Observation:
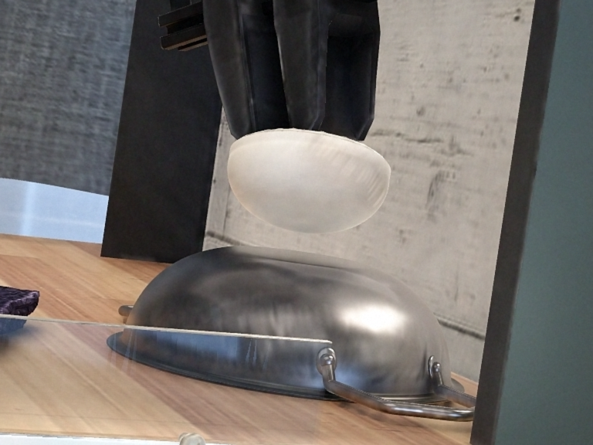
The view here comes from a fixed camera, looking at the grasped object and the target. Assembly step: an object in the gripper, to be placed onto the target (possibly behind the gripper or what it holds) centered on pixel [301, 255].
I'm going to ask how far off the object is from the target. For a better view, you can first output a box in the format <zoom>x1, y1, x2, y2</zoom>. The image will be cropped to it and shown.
<zoom>150, 0, 500, 350</zoom>
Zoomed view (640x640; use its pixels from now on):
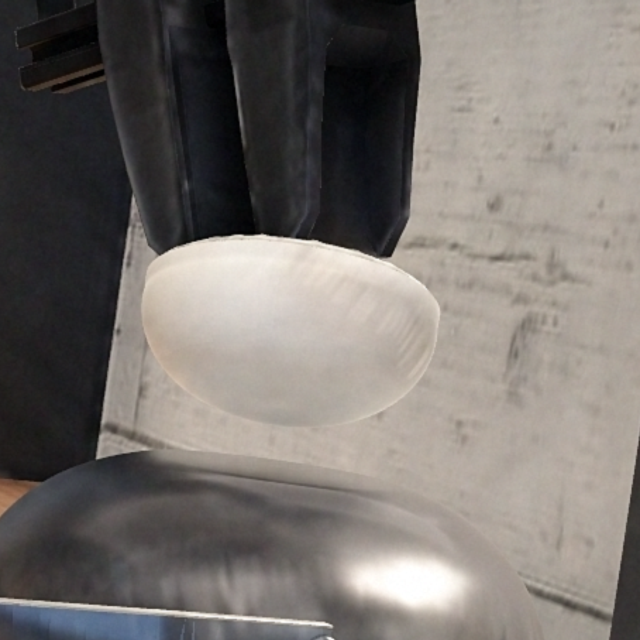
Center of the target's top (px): [276, 467]
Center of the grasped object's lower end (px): [274, 410]
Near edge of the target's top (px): [274, 479]
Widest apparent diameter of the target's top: 293 px
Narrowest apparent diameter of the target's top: 23 px
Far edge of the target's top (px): [277, 456]
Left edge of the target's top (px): [130, 446]
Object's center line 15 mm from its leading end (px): [288, 316]
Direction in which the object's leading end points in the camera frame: [-0.15, 0.95, -0.28]
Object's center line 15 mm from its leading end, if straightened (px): [288, 311]
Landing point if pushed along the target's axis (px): [266, 465]
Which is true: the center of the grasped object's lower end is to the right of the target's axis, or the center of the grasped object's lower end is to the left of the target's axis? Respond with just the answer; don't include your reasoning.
Left
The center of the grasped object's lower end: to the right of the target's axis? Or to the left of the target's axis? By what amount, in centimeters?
Left, 0.15 cm
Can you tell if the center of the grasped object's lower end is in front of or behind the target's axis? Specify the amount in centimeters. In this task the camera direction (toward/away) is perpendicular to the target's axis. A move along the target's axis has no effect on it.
Can't tell exactly from this view: somewhere between 0.60 cm in front and 0.60 cm behind. A closer look or another angle would help.
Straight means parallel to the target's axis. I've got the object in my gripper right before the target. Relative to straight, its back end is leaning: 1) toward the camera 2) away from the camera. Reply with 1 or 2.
2
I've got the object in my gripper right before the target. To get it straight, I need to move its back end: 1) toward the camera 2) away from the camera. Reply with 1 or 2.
1
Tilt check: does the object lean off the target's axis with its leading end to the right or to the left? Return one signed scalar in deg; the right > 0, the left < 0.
-1
